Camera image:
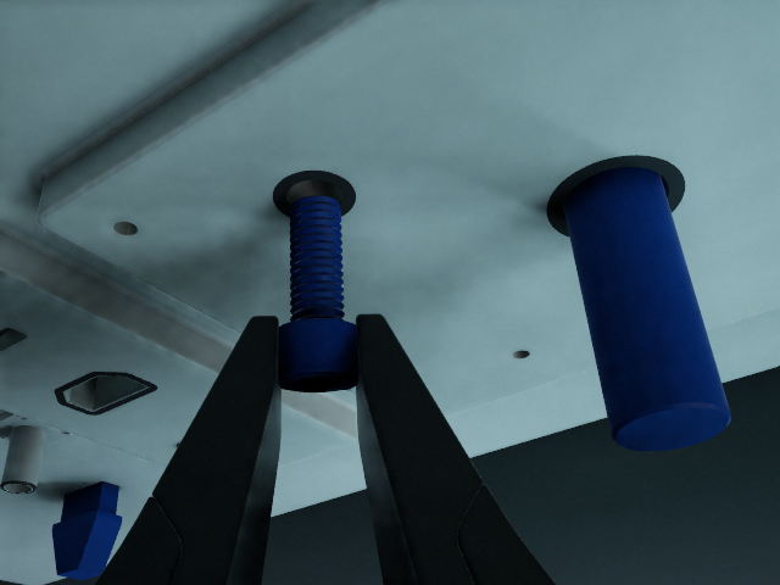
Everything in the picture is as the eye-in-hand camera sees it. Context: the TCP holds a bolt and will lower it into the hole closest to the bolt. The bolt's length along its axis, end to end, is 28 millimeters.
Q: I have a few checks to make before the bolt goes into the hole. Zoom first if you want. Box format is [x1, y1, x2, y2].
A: [190, 80, 500, 390]
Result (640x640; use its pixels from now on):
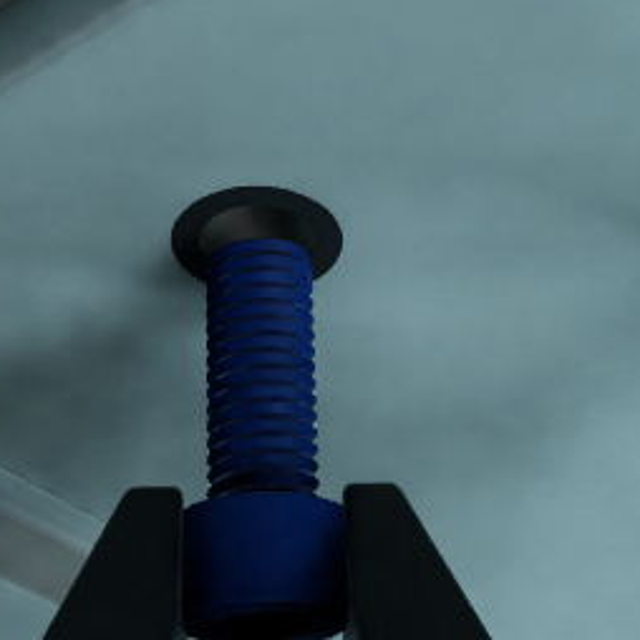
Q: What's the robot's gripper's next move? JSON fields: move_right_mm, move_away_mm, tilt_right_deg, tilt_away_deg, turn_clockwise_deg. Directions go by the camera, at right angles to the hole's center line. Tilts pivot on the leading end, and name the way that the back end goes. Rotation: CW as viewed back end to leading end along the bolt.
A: {"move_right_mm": -0.1, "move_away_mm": -0.2, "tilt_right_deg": -1, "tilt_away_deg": -12, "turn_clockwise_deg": 0}
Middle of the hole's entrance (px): [257, 242]
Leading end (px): [259, 262]
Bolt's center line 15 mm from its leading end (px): [262, 447]
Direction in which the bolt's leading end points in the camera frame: [-0.05, -0.94, 0.34]
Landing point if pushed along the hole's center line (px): [259, 244]
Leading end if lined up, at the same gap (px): [257, 260]
